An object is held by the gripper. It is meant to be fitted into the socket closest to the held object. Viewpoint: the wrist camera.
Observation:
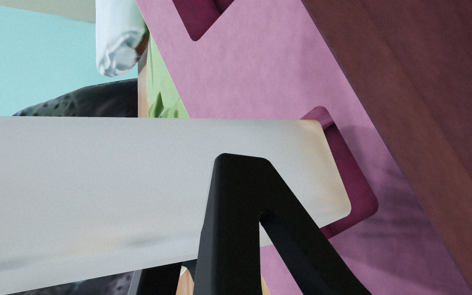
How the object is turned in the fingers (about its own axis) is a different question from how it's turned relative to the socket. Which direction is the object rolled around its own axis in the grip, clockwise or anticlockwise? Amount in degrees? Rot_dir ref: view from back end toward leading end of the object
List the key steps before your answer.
Across its leading end, its midline runs from [286, 137] to [319, 230]
Square in the fingers, that would run from [285, 137] to [320, 229]
So it's rolled about 1° clockwise
So: 1° clockwise
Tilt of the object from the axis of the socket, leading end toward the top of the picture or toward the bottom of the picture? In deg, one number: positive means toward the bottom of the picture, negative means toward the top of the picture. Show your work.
Leading end at [302, 182]
50 mm back along its center line: [145, 193]
If it were straight, that would be at [159, 209]
The difference has a component of 18.2 px toward the top of the picture
At about 4.59 px/mm, that's 18.2 / 4.59 = 4.0 mm
Its back end leans asin(4.0 / 50) = 5° that way, so its leading end points toward the bottom of the picture
So: 5
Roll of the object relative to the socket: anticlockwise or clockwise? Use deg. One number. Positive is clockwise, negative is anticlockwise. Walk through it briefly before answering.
Across its leading end, its midline runs from [286, 137] to [319, 230]
Matched to the socket, that would run from [283, 139] to [322, 228]
So it's rolled about 5° clockwise
So: 5
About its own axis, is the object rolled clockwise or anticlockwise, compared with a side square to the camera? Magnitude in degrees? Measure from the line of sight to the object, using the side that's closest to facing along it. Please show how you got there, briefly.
Across its leading end, its midline runs from [286, 137] to [319, 230]
Square to the camera, that would run from [298, 132] to [306, 233]
So it's rolled about 20° anticlockwise
So: 20° anticlockwise
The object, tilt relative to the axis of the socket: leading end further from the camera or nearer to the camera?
nearer
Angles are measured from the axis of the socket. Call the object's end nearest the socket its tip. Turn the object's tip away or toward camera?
away
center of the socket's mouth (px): [309, 181]
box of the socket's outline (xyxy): [249, 98, 382, 258]
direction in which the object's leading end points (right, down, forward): [0.77, -0.01, 0.64]
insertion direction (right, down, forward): [0.70, -0.07, 0.71]
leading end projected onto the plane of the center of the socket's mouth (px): [310, 180]
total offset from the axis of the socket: 0.4 mm
